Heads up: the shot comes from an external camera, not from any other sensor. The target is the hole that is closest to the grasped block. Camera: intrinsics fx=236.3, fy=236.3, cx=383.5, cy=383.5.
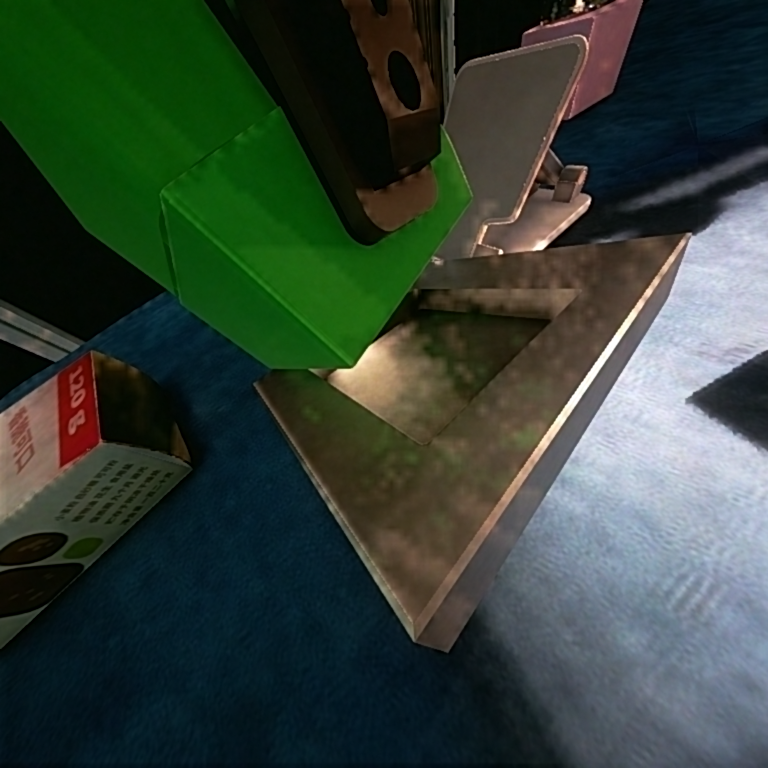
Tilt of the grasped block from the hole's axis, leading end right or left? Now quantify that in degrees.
Right, 17°

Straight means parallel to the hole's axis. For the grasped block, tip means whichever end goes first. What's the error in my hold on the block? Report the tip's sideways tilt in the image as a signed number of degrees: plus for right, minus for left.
17°

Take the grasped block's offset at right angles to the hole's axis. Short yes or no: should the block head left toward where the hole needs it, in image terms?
No

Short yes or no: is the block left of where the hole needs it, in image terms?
Yes

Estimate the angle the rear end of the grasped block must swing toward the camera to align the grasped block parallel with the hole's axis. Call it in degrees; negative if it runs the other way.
0

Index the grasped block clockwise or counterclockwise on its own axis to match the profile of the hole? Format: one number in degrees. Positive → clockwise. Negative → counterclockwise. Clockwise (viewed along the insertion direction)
10

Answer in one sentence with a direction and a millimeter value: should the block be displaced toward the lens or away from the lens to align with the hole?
It should be displaced 12.8 mm toward the lens.

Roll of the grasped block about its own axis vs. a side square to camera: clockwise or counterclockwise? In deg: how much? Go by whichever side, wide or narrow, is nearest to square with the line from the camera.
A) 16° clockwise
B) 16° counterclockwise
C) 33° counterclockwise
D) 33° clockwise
C
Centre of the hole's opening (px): (417, 334)
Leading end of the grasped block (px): (354, 300)
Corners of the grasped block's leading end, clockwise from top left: (351, 272), (474, 198), (361, 372), (271, 370)
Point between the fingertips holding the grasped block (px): (325, 273)
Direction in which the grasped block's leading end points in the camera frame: [0.61, 0.59, 0.53]
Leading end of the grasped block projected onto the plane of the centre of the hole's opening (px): (370, 336)
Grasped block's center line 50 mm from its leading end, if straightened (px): (258, 94)
